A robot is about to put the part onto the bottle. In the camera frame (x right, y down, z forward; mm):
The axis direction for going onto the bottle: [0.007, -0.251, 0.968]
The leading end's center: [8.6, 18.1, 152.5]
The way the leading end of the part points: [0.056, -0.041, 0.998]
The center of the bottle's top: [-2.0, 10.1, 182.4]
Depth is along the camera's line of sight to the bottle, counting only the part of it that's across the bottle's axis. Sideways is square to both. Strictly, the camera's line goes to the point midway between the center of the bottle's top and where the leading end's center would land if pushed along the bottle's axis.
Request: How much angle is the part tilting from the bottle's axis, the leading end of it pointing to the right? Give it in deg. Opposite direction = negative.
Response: 2

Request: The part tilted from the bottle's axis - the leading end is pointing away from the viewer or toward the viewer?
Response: Away

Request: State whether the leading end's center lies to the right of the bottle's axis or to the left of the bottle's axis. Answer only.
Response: Right

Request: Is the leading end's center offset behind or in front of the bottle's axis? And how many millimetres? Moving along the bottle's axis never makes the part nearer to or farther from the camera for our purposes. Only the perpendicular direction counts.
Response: Behind, 1 mm
